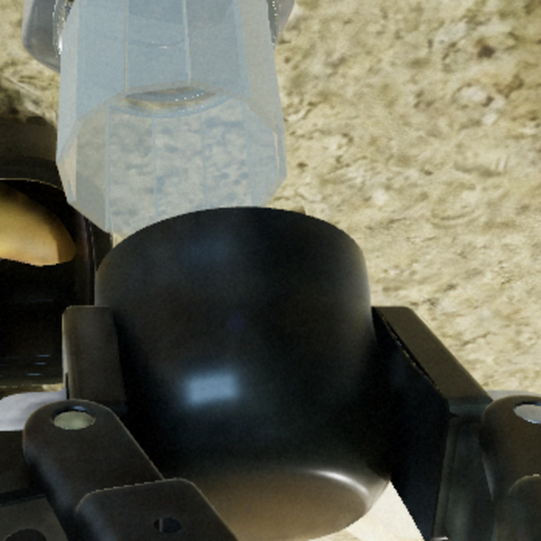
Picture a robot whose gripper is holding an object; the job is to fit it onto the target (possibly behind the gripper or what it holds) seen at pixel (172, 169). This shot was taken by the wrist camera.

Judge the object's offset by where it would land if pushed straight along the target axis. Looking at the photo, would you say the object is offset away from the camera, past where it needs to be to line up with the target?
Yes
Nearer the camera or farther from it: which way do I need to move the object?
Nearer the camera.
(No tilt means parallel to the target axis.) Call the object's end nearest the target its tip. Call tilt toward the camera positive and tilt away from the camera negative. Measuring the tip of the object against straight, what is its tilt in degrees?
+7°
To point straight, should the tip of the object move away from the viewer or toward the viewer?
away
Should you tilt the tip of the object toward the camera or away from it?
away
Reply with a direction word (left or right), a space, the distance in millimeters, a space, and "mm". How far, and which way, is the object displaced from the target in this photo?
right 8.3 mm
